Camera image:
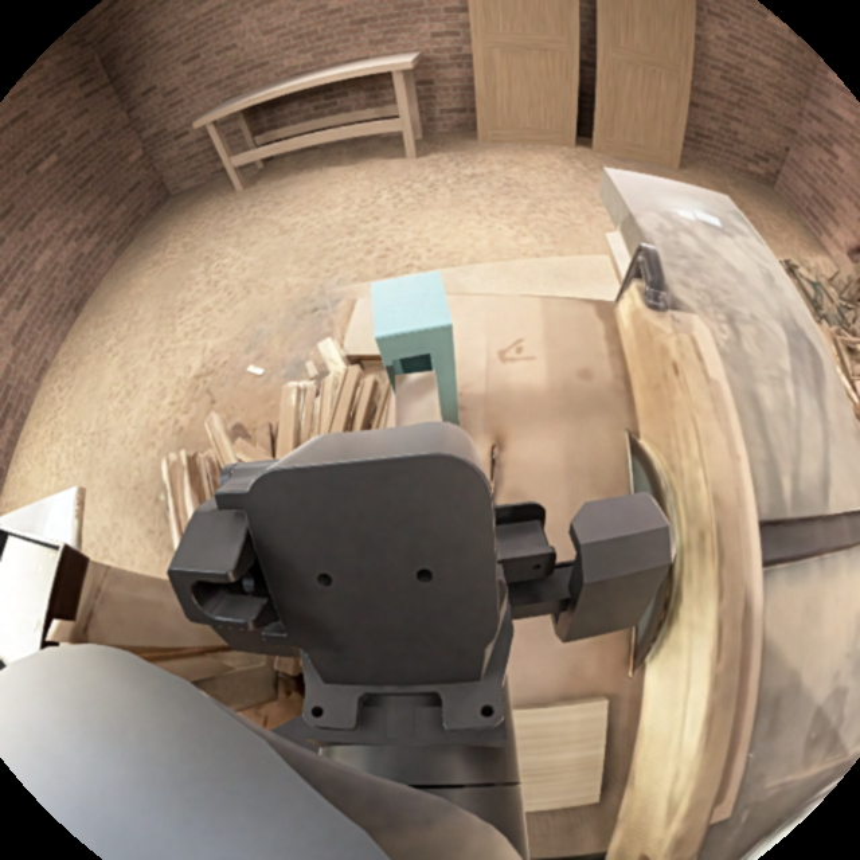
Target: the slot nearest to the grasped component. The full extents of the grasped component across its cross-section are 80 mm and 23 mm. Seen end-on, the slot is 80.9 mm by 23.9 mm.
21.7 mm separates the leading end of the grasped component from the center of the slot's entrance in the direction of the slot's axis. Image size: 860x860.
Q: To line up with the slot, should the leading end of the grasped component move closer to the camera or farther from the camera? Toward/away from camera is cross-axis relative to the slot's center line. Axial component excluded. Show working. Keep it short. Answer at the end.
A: Leading end at [423, 414], slot at [419, 391]
Gap along the axis ≈ 21.7 mm
Pushed straight in, it lands at [419, 387]
Its miss has a component of 4.1 px closer to the camera
Scale that way ≈ 0.79 px/mm
Offset = 4.1 / 0.79 = 5.2 mm
Answer: Farther
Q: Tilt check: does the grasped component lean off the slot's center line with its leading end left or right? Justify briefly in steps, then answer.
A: Leading end at [423, 414]
10 mm back along its center line: [424, 427]
If it were straight, that would be at [425, 428]
The difference has a component of 1.1 px left
At about 1.56 px/mm, that's 1.1 / 1.56 = 0.7 mm
Its rear end leans asin(0.7 / 10) = 4° that way, so its leading end points right
Answer: Right
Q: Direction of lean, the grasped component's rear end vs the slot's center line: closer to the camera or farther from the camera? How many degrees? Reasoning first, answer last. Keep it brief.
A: Leading end at [423, 414]
10 mm back along its center line: [424, 427]
If it were straight, that would be at [425, 428]
The difference has a component of 1.1 px closer to the camera
At about 0.71 px/mm, that's 1.1 / 0.71 = 1.5 mm
Its rear end leans asin(1.5 / 10) = 9° that way, so its leading end points farther from the camera
Answer: 9 degrees closer
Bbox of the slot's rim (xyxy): [391, 353, 440, 421]
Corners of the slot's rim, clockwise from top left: [391, 360], [430, 353], [440, 416], [410, 421]
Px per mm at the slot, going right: 1.4
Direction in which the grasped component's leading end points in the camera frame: [-0.06, -0.81, 0.58]
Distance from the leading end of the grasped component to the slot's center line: 5.2 mm
